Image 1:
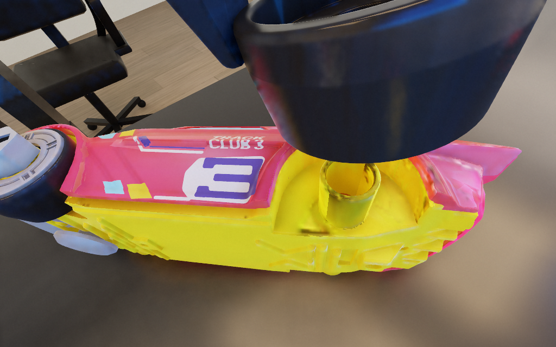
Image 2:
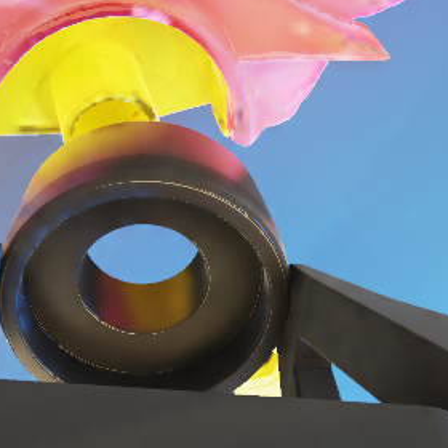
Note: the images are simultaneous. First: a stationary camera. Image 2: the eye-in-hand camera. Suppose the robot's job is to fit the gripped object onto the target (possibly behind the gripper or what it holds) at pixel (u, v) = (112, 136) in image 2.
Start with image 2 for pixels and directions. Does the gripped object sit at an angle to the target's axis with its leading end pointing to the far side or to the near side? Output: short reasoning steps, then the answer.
Leading end at (142, 232)
20 mm back along its center line: (143, 297)
If it were straight, that would be at (165, 308)
The difference has a component of 15.5 px to the near side
At about 4.43 px/mm, that's 15.5 / 4.43 = 3.5 mm
Its tail end leans asin(3.5 / 20) = 10° that way, so its leading end points to the far side
So: far side
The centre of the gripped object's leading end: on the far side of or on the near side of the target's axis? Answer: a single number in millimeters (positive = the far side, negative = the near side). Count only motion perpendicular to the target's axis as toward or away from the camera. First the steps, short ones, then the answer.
Image 2: leading end at (142, 232), target at (112, 136)
Image 1: leading end at (367, 95), target at (349, 174)
Let g be the gap along the axis, d the offset away from image 2's camera, and s the offset to the right in image 2
s ≈ 0.1 mm
In image 2 it looks 17.9 mm out along the axis: 0.56 g + 0.83 d = 17.9
In image 1 it looks 18.6 mm out along the axis: 0.58 g - 0.7 d + 0.41 s = 18.6
Solving: g = 32.0 mm, d = 0.0 mm
So: 0.0
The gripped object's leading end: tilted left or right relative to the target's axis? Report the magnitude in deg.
8° right
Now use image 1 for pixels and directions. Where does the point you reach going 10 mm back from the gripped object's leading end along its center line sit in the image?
(365, 51)
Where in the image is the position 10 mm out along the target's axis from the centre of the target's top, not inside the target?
(353, 155)
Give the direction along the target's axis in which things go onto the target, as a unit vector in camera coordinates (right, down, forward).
[0.12, 0.57, 0.81]
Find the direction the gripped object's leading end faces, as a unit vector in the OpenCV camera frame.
[0.29, 0.66, 0.69]
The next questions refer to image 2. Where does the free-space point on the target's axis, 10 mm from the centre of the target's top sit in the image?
(121, 163)
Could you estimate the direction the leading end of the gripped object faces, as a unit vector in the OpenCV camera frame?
[-0.01, -0.51, 0.86]
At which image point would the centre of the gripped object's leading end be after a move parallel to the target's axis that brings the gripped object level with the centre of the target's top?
(113, 136)
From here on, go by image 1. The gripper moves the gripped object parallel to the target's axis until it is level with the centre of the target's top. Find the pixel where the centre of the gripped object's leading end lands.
(349, 174)
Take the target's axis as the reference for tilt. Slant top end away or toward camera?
toward
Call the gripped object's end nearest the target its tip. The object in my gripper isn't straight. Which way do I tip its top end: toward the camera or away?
Toward the camera.
